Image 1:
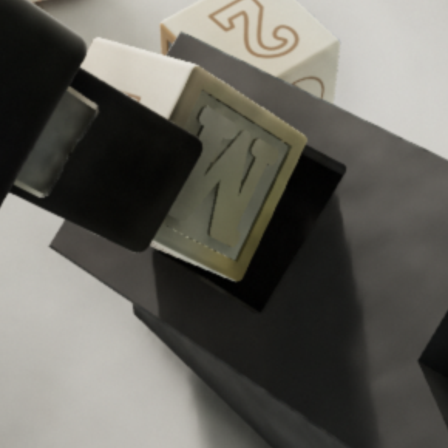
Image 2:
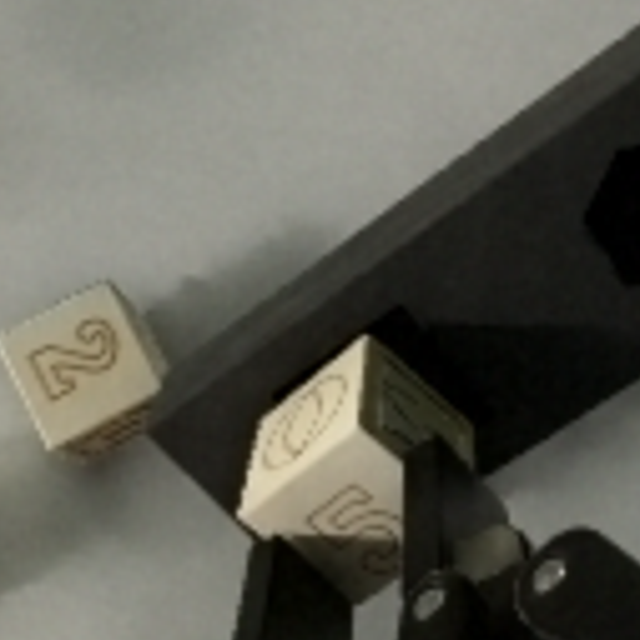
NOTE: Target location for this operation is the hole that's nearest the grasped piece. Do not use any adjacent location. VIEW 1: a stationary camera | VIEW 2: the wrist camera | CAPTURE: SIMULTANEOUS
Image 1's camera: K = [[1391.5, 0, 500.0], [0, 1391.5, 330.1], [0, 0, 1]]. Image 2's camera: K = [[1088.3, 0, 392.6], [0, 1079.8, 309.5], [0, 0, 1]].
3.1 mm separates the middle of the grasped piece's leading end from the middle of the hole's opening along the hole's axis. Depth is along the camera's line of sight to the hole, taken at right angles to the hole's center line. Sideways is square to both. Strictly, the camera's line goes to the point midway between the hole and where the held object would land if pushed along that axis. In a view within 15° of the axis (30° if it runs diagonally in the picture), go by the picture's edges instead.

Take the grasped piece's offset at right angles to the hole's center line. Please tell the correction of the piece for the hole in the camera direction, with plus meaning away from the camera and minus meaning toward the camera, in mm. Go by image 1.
-4.1 mm

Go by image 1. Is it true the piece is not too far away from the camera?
No

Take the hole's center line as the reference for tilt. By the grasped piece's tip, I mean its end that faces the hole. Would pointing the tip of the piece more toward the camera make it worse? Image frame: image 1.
Yes

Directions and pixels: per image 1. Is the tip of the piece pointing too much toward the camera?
Yes

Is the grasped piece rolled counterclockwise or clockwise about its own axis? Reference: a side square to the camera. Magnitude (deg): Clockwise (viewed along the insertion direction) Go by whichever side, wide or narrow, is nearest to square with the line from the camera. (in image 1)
6.4° counterclockwise

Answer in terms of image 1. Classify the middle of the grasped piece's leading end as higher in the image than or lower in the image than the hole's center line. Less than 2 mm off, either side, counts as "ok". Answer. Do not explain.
ok

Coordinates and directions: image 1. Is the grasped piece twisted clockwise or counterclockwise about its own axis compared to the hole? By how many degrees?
6.3° counterclockwise

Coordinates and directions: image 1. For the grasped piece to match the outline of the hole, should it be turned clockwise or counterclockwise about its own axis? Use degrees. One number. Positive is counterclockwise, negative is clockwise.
-6.3

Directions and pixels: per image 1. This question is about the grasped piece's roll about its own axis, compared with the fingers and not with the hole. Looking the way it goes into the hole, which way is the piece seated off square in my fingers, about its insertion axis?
Counterclockwise

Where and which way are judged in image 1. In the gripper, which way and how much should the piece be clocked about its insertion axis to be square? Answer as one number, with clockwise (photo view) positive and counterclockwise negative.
6.9°

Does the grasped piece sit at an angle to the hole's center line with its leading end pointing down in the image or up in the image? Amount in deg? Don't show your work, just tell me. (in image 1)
2.5° up
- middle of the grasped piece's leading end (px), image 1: [224, 192]
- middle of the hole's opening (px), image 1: [246, 208]
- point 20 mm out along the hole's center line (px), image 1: [179, 165]
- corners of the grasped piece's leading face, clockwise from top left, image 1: [208, 106], [311, 138], [242, 285], [143, 243]
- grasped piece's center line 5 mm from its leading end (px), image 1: [206, 181]
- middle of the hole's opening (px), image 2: [384, 405]
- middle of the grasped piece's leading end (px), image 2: [366, 422]
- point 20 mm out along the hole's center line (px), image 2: [384, 459]
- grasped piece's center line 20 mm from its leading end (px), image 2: [360, 485]
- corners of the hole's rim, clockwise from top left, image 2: [269, 395], [400, 302], [498, 416], [369, 500]
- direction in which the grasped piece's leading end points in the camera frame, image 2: [0.04, -0.49, 0.87]
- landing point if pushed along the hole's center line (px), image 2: [367, 414]
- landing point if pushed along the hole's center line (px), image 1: [234, 198]

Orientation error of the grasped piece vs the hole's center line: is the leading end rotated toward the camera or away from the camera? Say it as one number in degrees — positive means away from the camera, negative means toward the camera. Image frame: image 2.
-5.1

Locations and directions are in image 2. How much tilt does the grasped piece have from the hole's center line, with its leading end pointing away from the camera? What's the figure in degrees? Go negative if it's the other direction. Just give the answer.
-5.1
